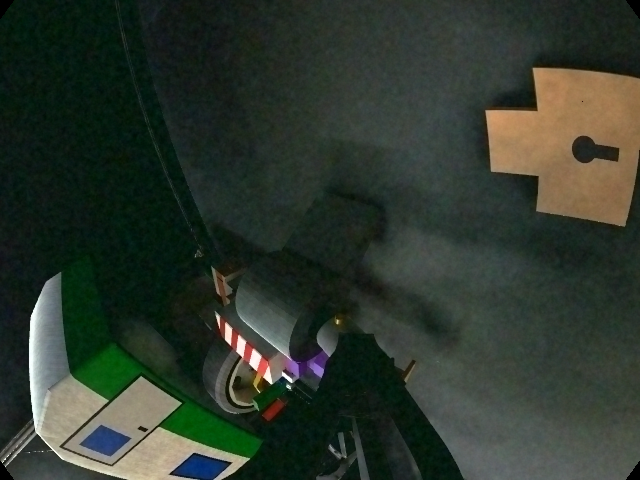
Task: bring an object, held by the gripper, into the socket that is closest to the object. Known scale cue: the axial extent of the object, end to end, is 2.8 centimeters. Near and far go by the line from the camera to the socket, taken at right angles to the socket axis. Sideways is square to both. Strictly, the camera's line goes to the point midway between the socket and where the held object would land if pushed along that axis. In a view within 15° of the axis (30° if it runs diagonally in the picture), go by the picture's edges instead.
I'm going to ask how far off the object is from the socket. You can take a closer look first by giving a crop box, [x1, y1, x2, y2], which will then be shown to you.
[280, 270, 380, 370]
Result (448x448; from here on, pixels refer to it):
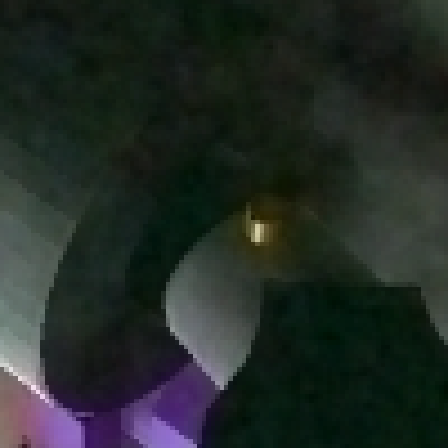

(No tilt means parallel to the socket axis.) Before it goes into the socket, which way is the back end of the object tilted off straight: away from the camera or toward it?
The back end is tilted 6° toward the camera.

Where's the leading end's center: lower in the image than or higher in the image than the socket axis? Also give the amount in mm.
Higher, 0.3 mm

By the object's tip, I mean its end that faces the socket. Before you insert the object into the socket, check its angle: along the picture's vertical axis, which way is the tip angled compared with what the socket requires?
Up

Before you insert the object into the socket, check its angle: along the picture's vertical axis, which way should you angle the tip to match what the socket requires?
Down

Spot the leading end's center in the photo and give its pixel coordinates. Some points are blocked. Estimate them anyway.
(234, 262)

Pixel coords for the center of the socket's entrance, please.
(191, 239)

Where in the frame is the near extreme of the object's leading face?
(195, 236)

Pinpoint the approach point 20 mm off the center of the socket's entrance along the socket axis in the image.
(343, 330)

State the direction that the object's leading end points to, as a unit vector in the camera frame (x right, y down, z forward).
[-0.56, -0.46, 0.69]

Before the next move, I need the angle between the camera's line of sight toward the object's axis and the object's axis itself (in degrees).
62°

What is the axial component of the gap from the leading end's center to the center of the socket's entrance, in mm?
5.7 mm

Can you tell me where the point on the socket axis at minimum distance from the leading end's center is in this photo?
(232, 264)

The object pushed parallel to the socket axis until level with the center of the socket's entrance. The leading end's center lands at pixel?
(192, 237)
